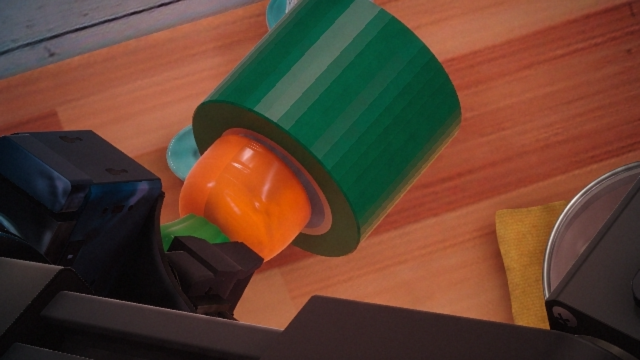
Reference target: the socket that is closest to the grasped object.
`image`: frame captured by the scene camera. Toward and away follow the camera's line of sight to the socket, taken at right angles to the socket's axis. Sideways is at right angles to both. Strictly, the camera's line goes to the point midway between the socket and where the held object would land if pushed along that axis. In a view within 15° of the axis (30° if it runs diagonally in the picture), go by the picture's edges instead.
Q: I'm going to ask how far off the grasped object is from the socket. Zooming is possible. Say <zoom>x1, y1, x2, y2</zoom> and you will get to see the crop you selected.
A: <zoom>180, 100, 380, 300</zoom>
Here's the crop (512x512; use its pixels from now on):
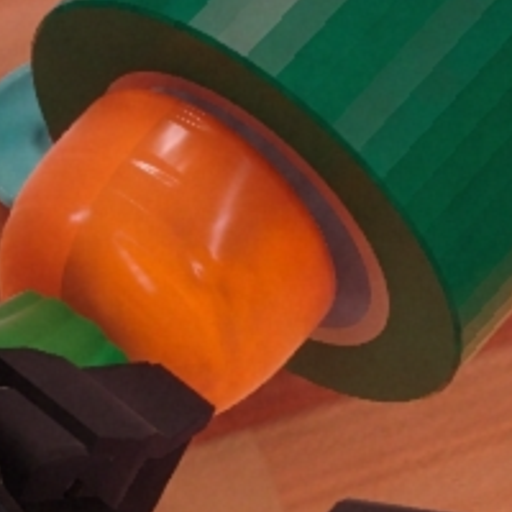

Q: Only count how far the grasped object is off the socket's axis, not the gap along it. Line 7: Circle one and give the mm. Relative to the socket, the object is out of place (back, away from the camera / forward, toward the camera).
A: Back, away from the camera, 2 mm

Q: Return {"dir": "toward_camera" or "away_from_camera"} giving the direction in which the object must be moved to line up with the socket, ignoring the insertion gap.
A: {"dir": "toward_camera"}

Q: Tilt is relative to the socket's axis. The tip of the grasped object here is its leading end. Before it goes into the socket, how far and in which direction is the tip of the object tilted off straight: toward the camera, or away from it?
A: 3° away from the camera

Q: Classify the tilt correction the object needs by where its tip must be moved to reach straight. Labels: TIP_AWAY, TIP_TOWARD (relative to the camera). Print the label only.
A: TIP_TOWARD

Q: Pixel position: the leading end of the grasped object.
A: (210, 203)

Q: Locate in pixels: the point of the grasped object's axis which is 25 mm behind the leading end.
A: (79, 347)

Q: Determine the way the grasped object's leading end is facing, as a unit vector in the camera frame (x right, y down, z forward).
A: [0.59, -0.66, 0.46]

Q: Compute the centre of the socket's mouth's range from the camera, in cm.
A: 67.0 cm

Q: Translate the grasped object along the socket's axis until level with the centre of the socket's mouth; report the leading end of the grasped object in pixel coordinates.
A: (217, 195)
